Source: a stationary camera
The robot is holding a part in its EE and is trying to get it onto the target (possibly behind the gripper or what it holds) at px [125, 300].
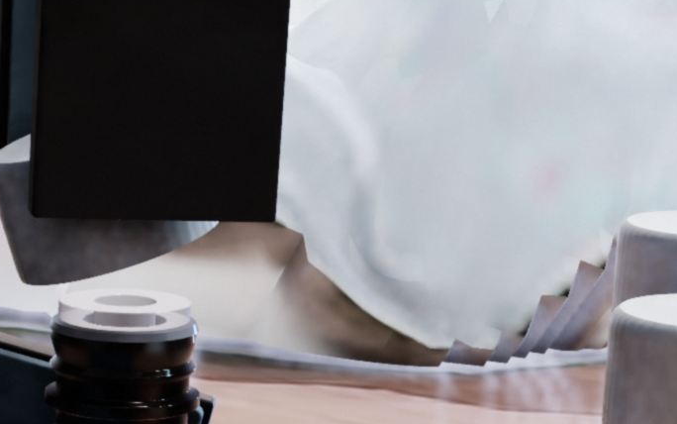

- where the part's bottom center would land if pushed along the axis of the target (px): [119, 293]

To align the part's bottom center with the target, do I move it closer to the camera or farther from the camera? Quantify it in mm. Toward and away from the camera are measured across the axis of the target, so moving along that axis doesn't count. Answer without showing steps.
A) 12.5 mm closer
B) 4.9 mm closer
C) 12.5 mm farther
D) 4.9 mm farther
B

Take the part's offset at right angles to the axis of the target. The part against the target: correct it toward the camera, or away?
toward the camera
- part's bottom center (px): [120, 247]

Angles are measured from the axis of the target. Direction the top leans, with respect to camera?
Toward the camera.

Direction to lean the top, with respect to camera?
Away from the camera.
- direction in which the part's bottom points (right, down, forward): [0.29, 0.93, 0.24]

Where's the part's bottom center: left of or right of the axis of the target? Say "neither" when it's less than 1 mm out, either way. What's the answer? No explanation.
neither
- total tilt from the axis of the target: 19°
